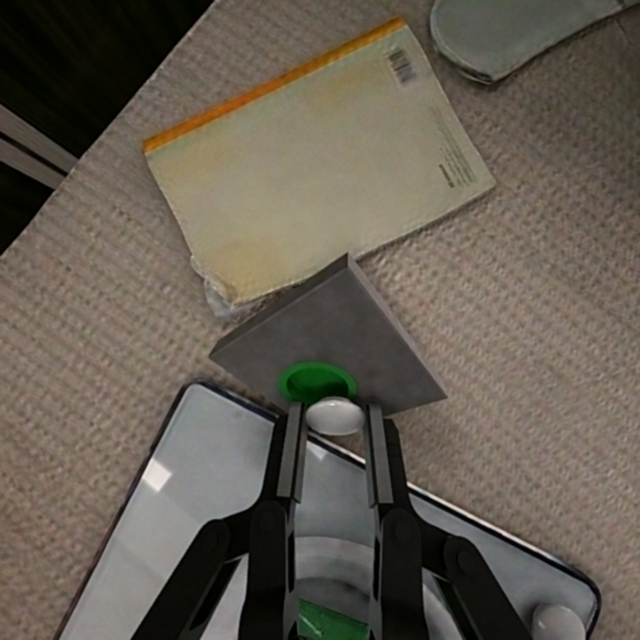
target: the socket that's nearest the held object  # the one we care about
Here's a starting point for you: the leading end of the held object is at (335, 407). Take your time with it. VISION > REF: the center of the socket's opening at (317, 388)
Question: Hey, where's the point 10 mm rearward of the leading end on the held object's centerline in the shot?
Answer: (335, 426)
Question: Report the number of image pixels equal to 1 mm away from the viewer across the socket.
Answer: 1.2
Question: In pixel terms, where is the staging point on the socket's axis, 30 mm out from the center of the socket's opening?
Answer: (309, 452)
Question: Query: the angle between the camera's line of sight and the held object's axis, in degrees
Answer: 59°
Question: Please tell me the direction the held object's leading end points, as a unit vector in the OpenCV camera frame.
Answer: [0.06, -0.63, 0.78]
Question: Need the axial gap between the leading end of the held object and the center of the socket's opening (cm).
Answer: 0.29 cm
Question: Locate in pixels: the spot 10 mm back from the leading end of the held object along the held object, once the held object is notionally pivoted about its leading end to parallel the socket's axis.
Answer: (334, 426)
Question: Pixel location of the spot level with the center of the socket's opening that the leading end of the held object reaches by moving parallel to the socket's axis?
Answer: (335, 402)
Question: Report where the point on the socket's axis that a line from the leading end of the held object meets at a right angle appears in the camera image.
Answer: (316, 393)
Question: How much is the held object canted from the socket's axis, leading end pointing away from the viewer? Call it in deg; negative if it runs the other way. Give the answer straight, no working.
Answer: 0
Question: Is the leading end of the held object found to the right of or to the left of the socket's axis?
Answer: Right
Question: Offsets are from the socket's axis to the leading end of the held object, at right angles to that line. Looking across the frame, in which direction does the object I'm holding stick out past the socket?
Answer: To the right.
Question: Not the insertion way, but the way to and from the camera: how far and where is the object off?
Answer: 10.5 mm too far from the camera
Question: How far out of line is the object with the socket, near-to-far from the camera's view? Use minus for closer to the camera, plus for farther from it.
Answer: +10.5 mm
